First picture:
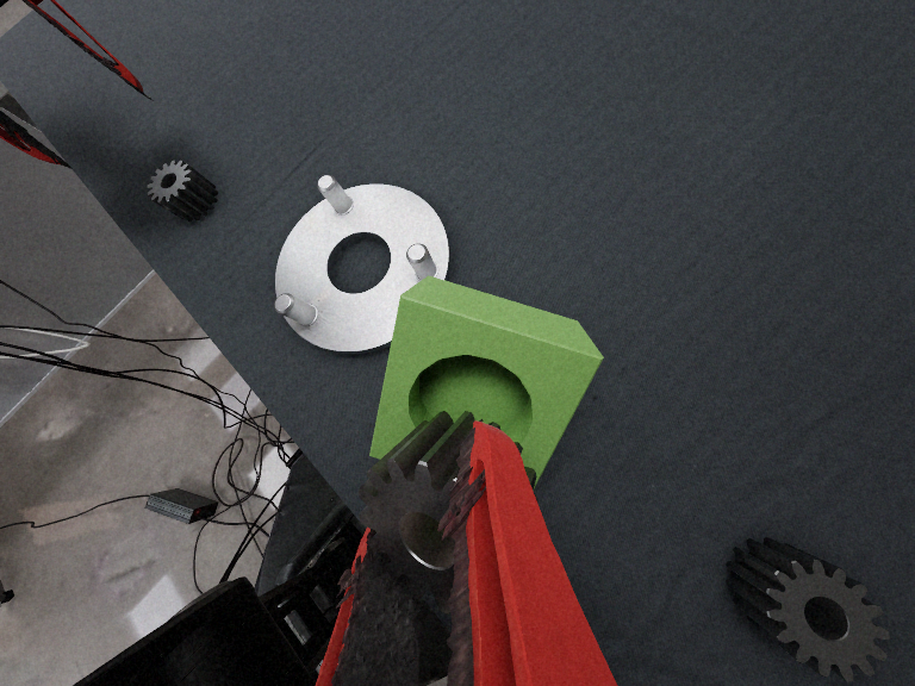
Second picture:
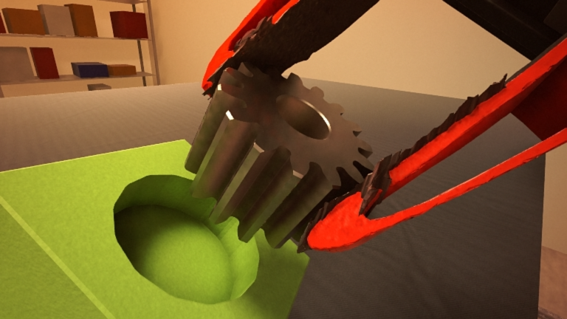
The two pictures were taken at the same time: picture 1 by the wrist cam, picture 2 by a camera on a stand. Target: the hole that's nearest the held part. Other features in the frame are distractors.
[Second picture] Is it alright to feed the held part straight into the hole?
No. Swing the held part's back end 4° right and 17° away from the camera, pivoting on its leading end. Shift the held part 5.0 mm left and 3.6 mm towards the camera. Then push it straight in.
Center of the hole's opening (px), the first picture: (468, 412)
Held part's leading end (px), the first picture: (469, 472)
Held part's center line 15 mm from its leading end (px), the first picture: (446, 508)
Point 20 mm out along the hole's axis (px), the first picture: (461, 449)
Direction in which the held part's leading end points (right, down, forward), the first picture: [0.43, -0.24, 0.87]
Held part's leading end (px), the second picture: (258, 181)
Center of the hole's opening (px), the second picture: (196, 229)
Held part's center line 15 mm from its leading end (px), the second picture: (282, 146)
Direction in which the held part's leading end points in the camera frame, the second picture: [-0.48, 0.65, 0.59]
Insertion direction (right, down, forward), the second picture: [-0.62, 0.72, 0.32]
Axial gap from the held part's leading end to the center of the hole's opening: 23.9 mm
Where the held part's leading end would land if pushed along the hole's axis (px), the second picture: (214, 233)
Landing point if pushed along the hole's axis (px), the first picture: (476, 424)
